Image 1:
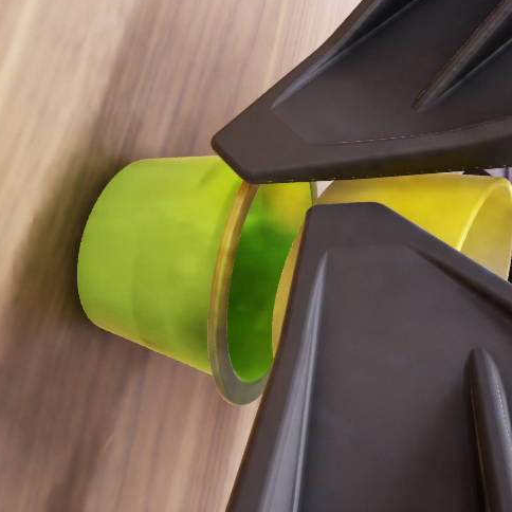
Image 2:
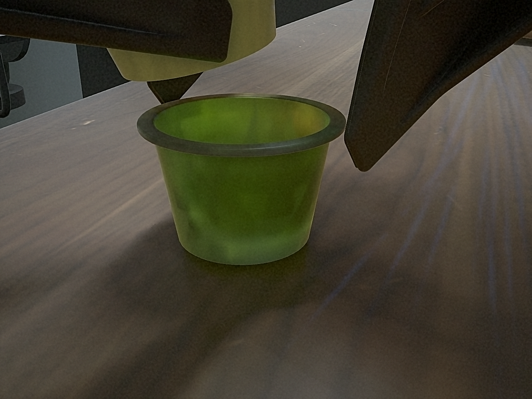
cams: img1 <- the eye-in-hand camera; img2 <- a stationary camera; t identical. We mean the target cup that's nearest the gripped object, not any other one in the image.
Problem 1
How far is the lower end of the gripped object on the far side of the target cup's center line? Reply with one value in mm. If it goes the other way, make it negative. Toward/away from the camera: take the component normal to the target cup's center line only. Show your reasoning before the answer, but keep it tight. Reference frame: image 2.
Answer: Image 2: leading end at (199, 52), target cup at (242, 116)
Image 1: leading end at (336, 273), target cup at (277, 265)
Let g be the gap along the axis, d the offset away from image 2's camera, and s the offset to the right in image 2
s ≈ -11.0 mm
In image 2 it looks 17.0 mm out along the axis: 0.96 g + 0.26 d + 0.01 s = 17.0
In image 1 it looks -0.3 mm across the axis (down is positive): -0.92 d - 0.4 s = -0.3
Solving: g = 16.4 mm, d = 5.1 mm
So: +5.1

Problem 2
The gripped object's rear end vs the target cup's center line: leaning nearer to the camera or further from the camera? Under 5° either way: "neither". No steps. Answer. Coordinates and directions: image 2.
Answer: neither

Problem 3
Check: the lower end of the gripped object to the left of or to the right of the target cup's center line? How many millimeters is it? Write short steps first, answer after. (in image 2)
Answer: Leading end at (199, 52), target cup at (242, 116)
Gap along the axis ≈ 16.3 mm
Pushed straight in, it lands at (201, 112)
Its miss has a component of 40.1 px to the left
Scale that way ≈ 3.63 px/mm
Offset = 40.1 / 3.63 = 11.0 mm
So: 11.0 mm left

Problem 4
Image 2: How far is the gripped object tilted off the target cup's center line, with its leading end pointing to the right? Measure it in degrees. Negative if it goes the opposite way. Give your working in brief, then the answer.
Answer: Leading end at (199, 52)
10 mm back along its center line: (188, 15)
If it were straight, that would be at (197, 13)
The difference has a component of 8.9 px to the left
At about 3.87 px/mm, that's 8.9 / 3.87 = 2.3 mm
Its rear end leans asin(2.3 / 10) = 13° that way, so its leading end points to the right
So: +13
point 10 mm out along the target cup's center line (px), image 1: (321, 272)
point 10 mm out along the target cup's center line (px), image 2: (241, 79)
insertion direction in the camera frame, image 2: [0.00, 0.92, 0.40]
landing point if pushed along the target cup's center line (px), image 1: (258, 260)

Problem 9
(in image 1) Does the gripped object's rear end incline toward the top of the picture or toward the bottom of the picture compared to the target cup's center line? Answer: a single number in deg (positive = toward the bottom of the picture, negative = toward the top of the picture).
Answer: +9

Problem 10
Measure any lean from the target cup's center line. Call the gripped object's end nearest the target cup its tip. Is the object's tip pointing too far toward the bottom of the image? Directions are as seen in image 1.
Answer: No
